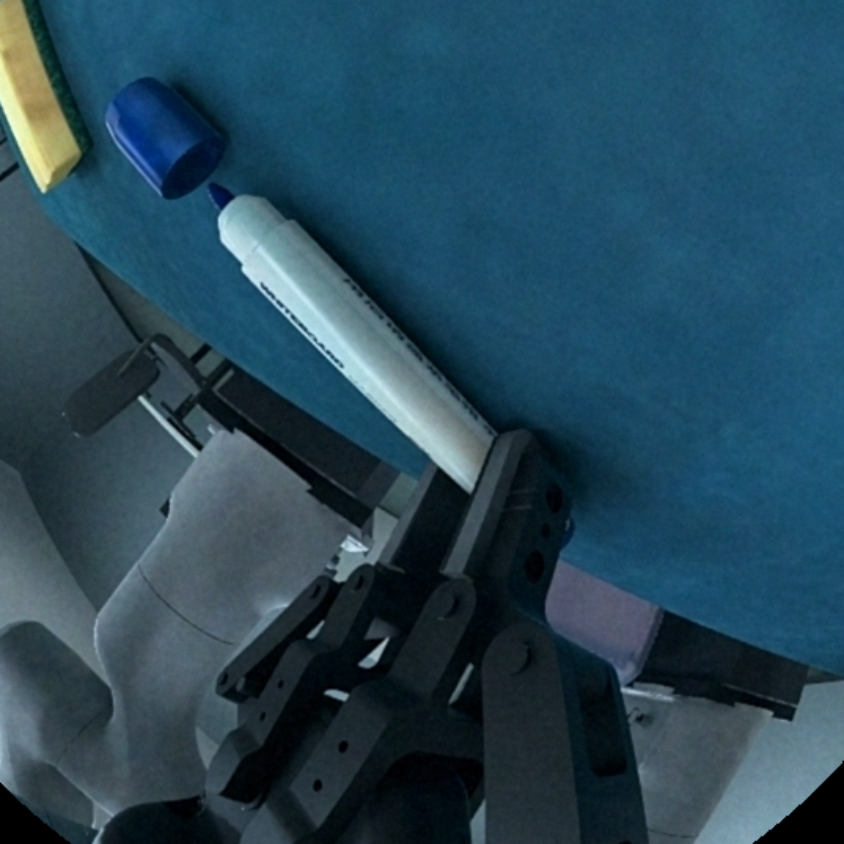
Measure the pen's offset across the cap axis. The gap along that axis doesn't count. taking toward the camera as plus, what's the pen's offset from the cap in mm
+2.3 mm
